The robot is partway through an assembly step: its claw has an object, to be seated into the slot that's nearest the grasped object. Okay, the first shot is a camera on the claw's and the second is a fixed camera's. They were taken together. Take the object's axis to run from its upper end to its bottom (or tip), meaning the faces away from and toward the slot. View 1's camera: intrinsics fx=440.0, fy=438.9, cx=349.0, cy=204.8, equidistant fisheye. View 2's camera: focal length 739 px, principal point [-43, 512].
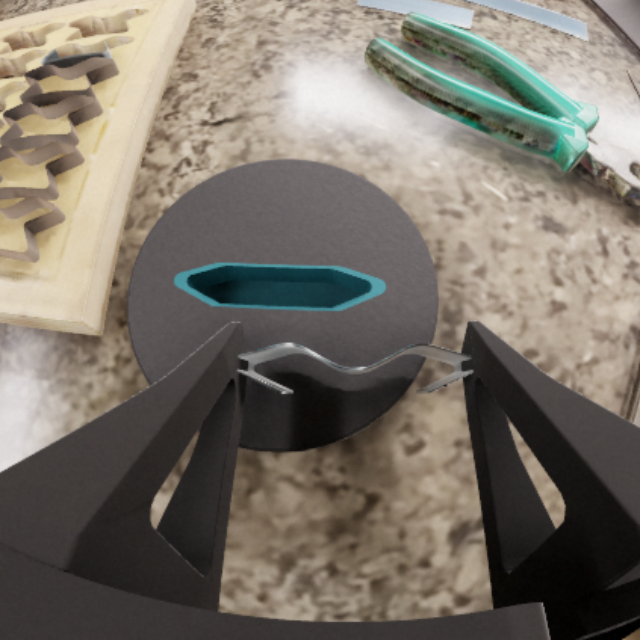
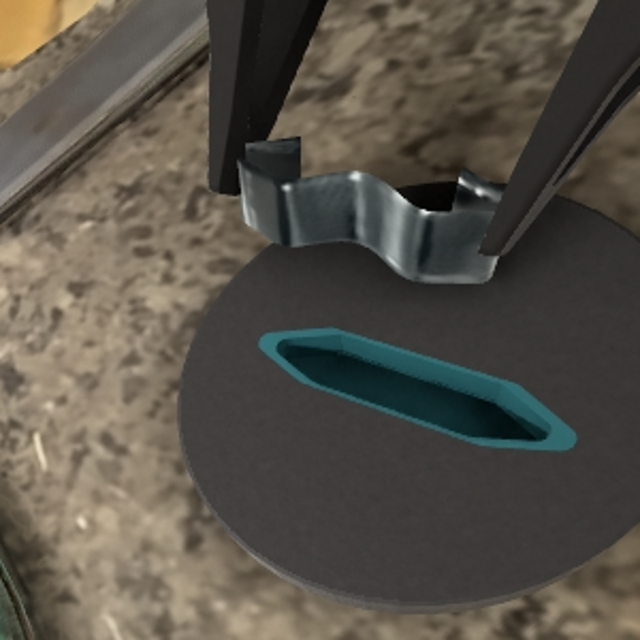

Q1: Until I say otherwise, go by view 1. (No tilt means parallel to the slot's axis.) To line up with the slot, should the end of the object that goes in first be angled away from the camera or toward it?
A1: toward

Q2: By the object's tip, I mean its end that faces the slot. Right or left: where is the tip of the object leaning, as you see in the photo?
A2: right

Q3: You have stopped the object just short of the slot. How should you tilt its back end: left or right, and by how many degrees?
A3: Right, 3°

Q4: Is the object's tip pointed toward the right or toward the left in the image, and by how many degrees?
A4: Toward the right, 3°

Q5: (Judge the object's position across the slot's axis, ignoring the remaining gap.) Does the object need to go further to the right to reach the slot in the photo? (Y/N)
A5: N

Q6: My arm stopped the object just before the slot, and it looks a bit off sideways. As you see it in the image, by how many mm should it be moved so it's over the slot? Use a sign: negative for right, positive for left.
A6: +18.9 mm

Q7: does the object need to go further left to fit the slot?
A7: yes

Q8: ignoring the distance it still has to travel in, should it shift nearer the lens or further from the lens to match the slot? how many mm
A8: further from the lens, 33.1 mm

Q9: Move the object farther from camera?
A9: Yes
